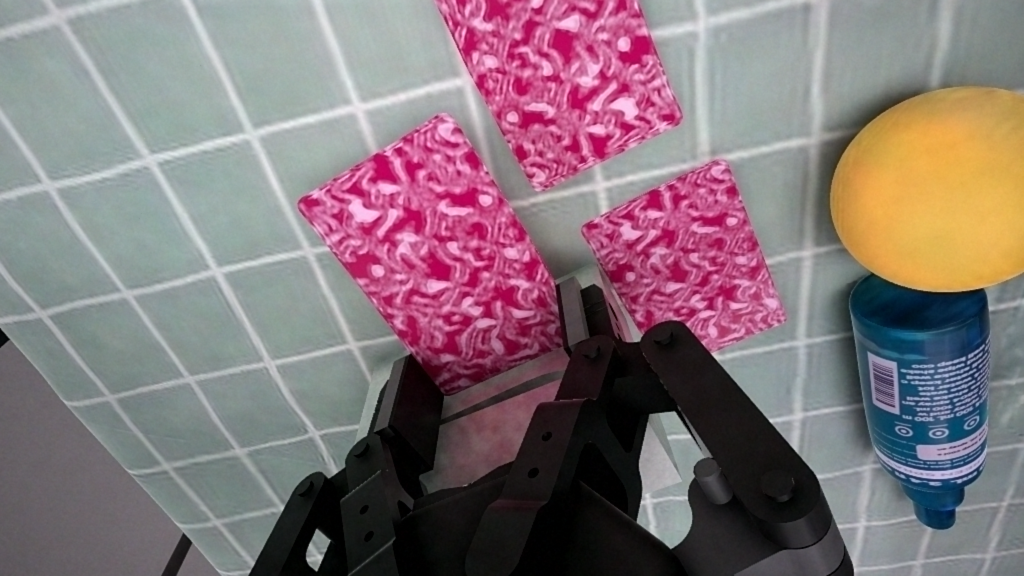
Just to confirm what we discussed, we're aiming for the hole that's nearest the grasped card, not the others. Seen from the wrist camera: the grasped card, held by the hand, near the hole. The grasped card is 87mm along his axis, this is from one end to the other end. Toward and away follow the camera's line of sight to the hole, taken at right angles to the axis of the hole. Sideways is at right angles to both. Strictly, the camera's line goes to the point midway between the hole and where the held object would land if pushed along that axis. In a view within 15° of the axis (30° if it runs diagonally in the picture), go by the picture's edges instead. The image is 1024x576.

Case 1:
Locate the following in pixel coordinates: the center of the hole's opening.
(486, 402)
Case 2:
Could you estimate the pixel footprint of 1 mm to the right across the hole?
3.0
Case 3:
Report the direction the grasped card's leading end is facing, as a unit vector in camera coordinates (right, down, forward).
[0.48, 0.76, 0.43]
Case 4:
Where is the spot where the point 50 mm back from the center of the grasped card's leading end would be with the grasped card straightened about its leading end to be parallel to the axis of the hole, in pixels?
(438, 261)
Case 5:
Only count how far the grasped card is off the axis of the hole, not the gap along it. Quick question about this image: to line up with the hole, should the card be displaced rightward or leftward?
It should be displaced leftward.
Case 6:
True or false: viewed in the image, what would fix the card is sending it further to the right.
False
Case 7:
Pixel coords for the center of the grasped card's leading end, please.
(514, 368)
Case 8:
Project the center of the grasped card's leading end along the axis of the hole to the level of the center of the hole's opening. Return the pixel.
(515, 368)
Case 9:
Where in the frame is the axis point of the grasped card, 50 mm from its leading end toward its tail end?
(438, 257)
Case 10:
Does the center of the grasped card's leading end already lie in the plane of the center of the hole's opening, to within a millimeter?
Yes
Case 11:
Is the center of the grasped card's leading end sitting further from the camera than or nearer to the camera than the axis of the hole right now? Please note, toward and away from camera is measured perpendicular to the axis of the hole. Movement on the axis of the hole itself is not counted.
Further
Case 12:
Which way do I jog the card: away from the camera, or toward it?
toward
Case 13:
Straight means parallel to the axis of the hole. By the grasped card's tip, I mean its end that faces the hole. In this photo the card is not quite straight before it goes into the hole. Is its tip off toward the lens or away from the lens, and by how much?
Toward the lens, 3°
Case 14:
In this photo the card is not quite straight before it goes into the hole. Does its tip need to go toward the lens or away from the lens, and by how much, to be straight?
Away from the lens, 3°
